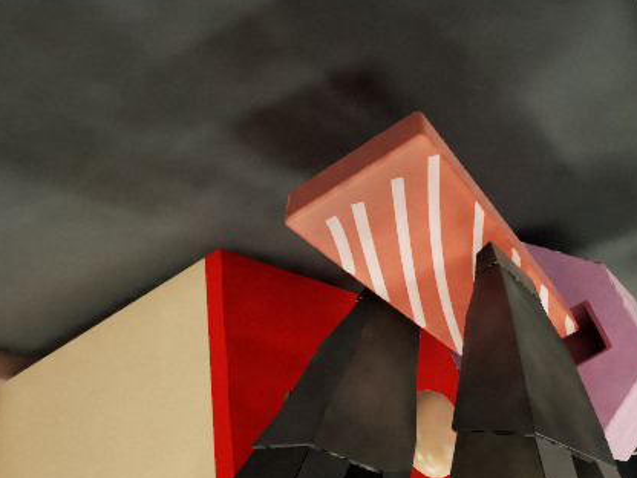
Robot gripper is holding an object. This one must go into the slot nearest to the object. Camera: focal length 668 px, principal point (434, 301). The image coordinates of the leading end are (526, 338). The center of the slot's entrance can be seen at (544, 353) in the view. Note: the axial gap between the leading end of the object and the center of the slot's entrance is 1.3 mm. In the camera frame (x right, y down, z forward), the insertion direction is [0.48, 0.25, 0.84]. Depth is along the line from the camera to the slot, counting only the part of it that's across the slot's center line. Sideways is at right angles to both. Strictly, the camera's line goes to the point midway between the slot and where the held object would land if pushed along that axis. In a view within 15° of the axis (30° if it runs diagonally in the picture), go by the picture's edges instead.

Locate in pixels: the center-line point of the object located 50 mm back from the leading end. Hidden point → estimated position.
(435, 248)

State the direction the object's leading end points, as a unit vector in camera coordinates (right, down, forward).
[0.44, 0.36, 0.82]

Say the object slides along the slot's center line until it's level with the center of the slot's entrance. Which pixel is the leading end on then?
(528, 339)

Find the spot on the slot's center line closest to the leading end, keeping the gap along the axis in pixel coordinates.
(542, 352)

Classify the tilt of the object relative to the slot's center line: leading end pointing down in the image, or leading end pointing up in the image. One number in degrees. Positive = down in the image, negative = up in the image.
7

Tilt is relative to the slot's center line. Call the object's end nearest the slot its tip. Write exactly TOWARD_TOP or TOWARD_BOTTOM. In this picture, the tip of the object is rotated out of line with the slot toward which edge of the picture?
TOWARD_BOTTOM

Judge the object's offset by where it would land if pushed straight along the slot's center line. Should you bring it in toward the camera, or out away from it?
In toward the camera

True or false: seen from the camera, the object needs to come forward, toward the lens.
True

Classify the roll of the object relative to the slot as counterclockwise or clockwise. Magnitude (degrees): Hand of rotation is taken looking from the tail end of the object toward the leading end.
0°

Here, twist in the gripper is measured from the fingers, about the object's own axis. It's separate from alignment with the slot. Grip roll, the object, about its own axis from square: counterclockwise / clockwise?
Counterclockwise
